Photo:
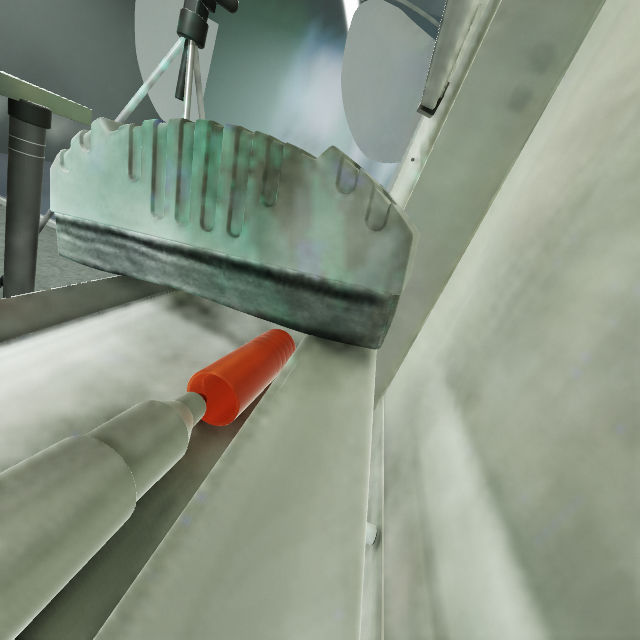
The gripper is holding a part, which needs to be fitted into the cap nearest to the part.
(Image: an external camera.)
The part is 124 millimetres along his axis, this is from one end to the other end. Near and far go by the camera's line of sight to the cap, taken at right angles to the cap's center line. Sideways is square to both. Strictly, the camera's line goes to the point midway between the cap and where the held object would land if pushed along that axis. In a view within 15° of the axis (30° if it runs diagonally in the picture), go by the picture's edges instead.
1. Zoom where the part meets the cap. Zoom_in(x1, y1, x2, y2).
zoom_in(90, 340, 260, 510)
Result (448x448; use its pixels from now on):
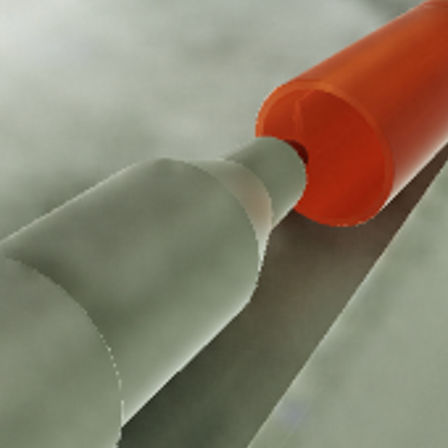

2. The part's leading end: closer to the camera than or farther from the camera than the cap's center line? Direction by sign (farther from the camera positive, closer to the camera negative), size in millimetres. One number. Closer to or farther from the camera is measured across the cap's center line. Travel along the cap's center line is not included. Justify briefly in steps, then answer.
Leading end at [297, 152], cap at [322, 154]
Gap along the axis ≈ 3.3 mm
Pushed straight in, it lands at [319, 136]
Its miss has a component of 9.2 px closer to the camera
Scale that way ≈ 7.81 px/mm
Offset = 9.2 / 7.81 = 1.2 mm
Answer: -1.2

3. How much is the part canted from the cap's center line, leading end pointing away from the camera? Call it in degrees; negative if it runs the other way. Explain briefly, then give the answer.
If it were straight, the part would be seen about 46° from end-on
It's seen about 41° from end-on
Its tail end leans 46 - 41 = 5° closer to the camera, so its leading end points farther from the camera
Answer: 5
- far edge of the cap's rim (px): [279, 186]
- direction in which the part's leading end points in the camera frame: [0.20, -0.19, 0.96]
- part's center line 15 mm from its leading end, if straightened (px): [174, 244]
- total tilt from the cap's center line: 6 degrees
